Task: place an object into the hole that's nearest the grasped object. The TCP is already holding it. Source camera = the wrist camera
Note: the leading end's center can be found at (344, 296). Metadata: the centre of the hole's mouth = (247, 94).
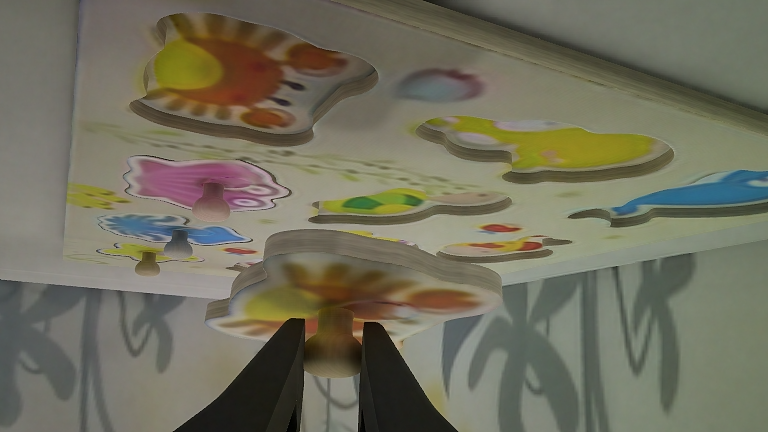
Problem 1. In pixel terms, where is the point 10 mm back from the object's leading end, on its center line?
(340, 348)
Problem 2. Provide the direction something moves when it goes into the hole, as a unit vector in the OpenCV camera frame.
[0.04, -0.97, 0.25]
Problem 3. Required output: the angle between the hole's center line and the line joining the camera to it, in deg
66
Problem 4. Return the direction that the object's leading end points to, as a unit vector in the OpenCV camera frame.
[0.04, -0.90, 0.43]
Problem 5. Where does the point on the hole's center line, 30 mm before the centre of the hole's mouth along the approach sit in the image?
(233, 227)
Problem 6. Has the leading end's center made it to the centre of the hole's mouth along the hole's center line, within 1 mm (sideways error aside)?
no
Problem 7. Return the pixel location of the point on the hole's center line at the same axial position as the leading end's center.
(226, 295)
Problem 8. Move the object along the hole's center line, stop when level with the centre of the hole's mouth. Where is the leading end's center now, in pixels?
(356, 86)
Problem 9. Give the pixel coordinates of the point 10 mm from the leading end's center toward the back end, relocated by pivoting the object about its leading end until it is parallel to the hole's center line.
(340, 349)
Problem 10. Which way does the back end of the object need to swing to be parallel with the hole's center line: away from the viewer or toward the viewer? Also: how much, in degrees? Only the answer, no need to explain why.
11° away
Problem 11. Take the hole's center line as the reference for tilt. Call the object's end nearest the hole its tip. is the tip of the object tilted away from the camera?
yes
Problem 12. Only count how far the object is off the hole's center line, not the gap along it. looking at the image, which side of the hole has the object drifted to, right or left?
right
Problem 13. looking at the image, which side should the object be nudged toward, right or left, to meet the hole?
left
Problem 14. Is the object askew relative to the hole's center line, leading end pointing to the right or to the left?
right
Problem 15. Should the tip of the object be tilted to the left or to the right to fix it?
The tip should be tilted to the left.
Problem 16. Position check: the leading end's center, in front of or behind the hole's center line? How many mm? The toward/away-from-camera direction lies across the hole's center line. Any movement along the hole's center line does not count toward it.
10.2 mm in front
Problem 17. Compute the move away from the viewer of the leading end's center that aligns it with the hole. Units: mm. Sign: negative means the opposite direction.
10.2
